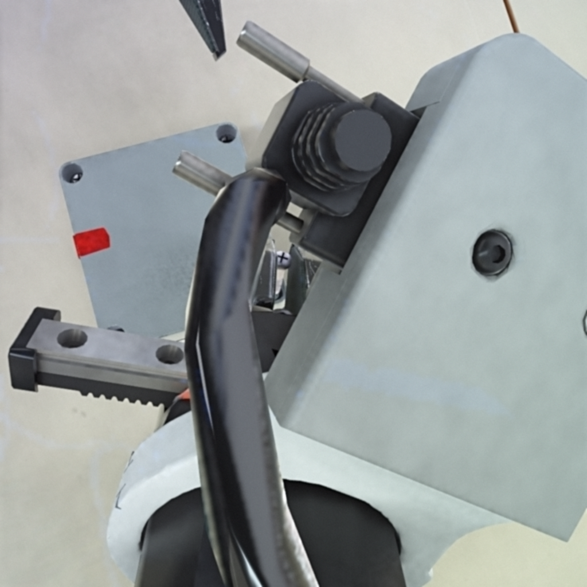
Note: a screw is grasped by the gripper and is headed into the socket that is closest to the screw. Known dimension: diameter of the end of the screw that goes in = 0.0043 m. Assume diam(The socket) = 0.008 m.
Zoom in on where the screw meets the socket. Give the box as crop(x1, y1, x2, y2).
crop(240, 240, 340, 340)
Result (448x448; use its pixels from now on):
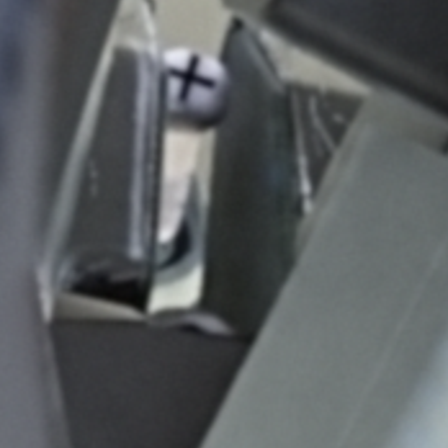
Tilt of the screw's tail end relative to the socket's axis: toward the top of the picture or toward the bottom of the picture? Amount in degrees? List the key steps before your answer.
Lower end at [152, 225]
20 mm back along its center line: [182, 104]
If it were straight, that would be at [159, 186]
The difference has a component of 85.5 px toward the top of the picture
At about 12.53 px/mm, that's 85.5 / 12.53 = 6.8 mm
Its tail end leans asin(6.8 / 20) = 20° that way, so its lower end points toward the bottom of the picture
Answer: up, 20°
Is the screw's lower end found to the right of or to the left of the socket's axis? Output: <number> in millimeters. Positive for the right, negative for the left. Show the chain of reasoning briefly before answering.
Lower end at [152, 225], socket at [150, 225]
Gap along the axis ≈ 2.6 mm
Pushed straight in, it lands at [152, 230]
Its miss has a component of 1.2 px to the right
Scale that way ≈ 11.45 px/mm
Offset = 1.2 / 11.45 = 0.1 mm
Answer: 0.1
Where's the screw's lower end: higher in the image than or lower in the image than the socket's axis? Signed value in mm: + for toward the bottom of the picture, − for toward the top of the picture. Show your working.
Lower end at [152, 225], socket at [150, 225]
Gap along the axis ≈ 2.6 mm
Pushed straight in, it lands at [152, 230]
Its miss has a component of 5.0 px toward the bottom of the picture
Scale that way ≈ 11.31 px/mm
Offset = 5.0 / 11.31 = 0.4 mm
Answer: 0.4
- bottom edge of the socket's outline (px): [150, 272]
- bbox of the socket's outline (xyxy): [104, 179, 197, 272]
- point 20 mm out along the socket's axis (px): [157, 186]
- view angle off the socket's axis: 9°
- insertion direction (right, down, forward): [-0.06, 0.15, 0.99]
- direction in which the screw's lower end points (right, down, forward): [-0.15, 0.48, 0.87]
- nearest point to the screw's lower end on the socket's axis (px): [151, 220]
